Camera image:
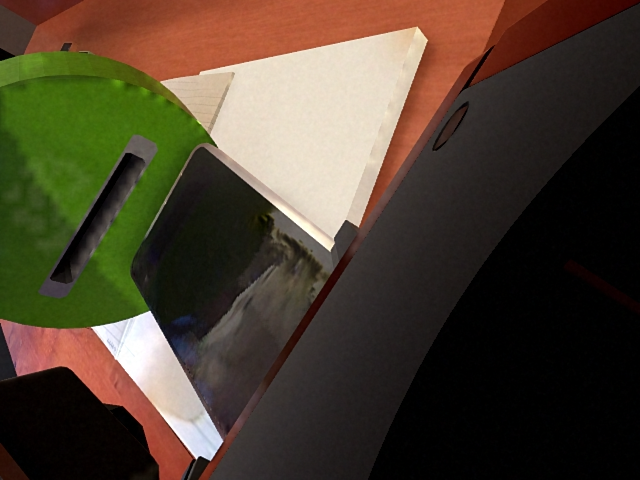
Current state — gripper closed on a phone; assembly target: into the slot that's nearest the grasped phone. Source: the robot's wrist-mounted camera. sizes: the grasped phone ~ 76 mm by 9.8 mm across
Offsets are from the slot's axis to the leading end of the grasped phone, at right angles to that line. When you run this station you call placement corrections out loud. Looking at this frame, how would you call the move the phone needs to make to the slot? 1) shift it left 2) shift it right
1
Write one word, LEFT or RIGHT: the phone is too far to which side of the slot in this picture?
RIGHT
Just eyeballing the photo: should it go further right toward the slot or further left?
It should go further left.
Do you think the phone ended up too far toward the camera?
Yes
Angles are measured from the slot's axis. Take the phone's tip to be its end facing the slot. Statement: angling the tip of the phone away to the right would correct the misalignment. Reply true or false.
true
